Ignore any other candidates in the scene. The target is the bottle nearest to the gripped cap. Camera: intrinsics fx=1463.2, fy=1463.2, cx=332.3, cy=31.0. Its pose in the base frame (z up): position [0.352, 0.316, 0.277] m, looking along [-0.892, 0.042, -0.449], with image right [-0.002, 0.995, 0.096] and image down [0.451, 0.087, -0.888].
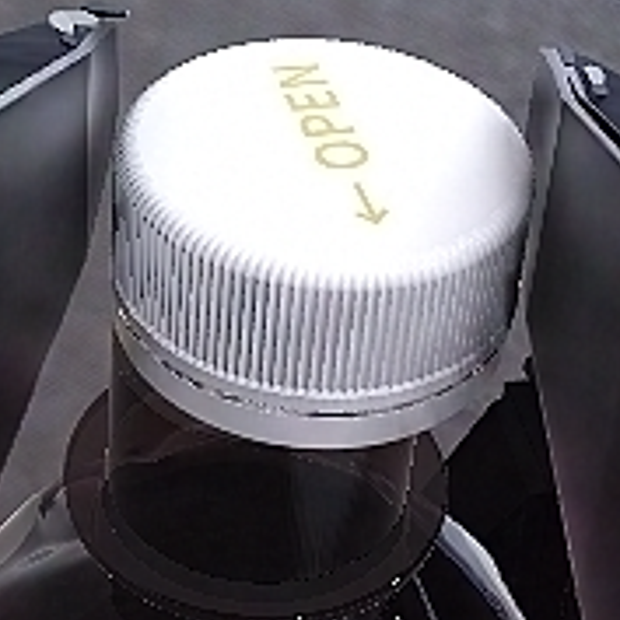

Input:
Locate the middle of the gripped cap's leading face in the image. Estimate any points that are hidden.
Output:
(311, 303)
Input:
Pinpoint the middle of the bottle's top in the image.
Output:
(272, 336)
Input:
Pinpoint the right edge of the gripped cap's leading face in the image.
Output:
(507, 322)
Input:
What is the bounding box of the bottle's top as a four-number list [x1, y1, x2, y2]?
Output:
[112, 243, 427, 448]
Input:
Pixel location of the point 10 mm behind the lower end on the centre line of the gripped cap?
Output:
(321, 198)
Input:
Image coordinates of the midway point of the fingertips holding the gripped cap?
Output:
(330, 100)
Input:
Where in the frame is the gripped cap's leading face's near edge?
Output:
(298, 450)
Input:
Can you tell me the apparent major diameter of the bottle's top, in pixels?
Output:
316
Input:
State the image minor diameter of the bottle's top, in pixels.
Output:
203
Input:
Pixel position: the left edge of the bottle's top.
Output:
(113, 319)
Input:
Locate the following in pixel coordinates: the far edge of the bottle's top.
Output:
(283, 243)
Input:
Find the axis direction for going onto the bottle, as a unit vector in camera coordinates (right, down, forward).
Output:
[-0.10, 0.89, 0.45]
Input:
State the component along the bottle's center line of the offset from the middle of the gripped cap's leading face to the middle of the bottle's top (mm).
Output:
3.6
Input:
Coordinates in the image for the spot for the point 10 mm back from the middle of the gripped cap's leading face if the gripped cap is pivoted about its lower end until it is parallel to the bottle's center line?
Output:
(323, 193)
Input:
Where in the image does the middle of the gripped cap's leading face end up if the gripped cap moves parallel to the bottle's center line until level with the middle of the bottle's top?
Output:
(307, 341)
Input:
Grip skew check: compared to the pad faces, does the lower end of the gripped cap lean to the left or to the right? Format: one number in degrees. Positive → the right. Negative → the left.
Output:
0
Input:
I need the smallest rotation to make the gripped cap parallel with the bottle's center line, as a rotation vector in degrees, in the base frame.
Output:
[-1, -3, 0]
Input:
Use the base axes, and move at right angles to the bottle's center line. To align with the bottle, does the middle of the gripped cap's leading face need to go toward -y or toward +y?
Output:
-y
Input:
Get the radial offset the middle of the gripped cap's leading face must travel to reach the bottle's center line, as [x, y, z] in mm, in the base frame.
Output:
[-0.3, -2.7, 0.0]
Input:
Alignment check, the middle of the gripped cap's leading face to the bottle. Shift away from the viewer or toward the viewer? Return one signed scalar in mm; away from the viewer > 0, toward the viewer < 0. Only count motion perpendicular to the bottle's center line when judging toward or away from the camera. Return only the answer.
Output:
0.2
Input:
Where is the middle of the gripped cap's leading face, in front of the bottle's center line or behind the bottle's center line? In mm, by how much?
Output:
0.2 mm in front
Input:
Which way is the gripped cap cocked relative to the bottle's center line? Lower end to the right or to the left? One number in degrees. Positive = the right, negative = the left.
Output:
1
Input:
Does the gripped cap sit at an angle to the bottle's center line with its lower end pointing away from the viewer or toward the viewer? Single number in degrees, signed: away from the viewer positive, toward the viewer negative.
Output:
3
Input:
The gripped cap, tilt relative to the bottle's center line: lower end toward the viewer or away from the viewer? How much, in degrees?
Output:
3° away
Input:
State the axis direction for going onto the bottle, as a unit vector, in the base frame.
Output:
[0.00, 0.00, -1.00]
